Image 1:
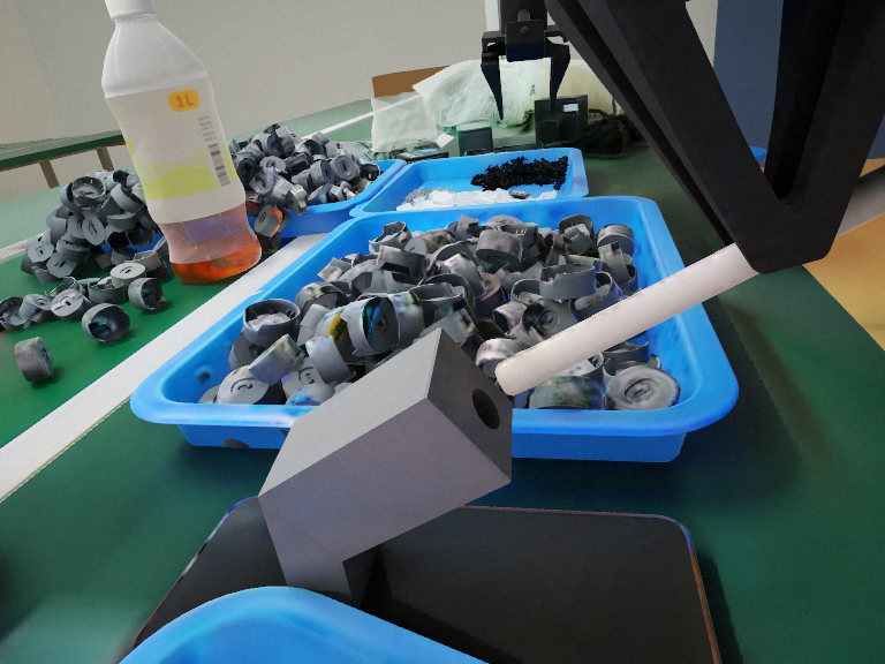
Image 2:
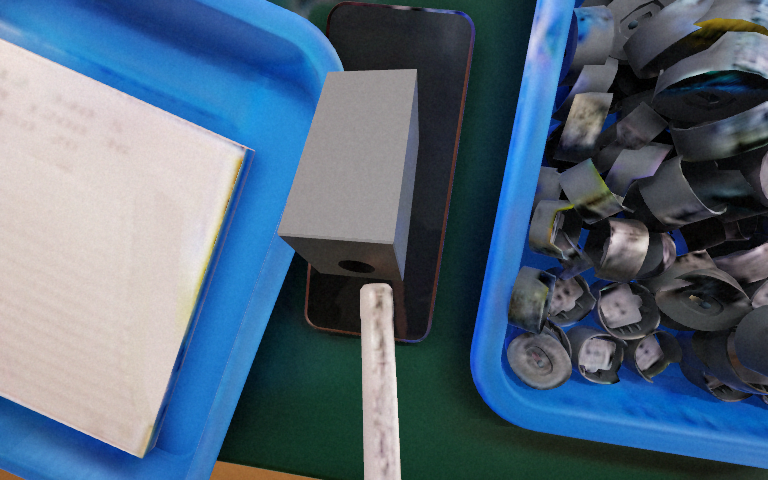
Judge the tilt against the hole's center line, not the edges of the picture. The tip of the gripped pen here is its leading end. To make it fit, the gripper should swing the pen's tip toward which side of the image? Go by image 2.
Right
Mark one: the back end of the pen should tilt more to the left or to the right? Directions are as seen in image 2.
left
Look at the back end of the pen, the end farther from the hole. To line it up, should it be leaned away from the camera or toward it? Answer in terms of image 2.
Toward it
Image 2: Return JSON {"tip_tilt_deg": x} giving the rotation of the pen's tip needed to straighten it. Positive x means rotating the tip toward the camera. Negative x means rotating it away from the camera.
{"tip_tilt_deg": -6.2}
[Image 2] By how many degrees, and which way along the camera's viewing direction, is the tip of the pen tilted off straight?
6.2° toward the camera
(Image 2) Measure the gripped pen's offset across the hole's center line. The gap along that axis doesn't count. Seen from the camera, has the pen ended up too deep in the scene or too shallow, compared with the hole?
Too shallow
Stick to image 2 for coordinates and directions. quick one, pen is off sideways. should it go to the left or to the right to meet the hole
to the left
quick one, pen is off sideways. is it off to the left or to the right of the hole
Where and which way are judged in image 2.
to the right
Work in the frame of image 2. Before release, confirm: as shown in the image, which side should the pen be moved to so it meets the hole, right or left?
Left
